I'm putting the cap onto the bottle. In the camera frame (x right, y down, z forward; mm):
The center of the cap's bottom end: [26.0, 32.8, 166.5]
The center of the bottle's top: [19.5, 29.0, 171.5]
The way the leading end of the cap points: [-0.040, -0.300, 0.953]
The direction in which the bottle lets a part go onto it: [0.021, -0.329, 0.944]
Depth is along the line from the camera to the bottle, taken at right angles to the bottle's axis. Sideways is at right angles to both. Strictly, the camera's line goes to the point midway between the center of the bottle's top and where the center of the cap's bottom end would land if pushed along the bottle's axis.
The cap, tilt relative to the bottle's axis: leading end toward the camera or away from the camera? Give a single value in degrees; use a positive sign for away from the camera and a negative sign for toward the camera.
1
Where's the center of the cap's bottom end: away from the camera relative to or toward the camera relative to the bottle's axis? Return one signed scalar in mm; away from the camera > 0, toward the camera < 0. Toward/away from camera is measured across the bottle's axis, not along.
3.4
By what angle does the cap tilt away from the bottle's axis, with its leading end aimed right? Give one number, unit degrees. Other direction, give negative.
-4
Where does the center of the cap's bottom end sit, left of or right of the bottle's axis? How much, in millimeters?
right, 6.1 mm
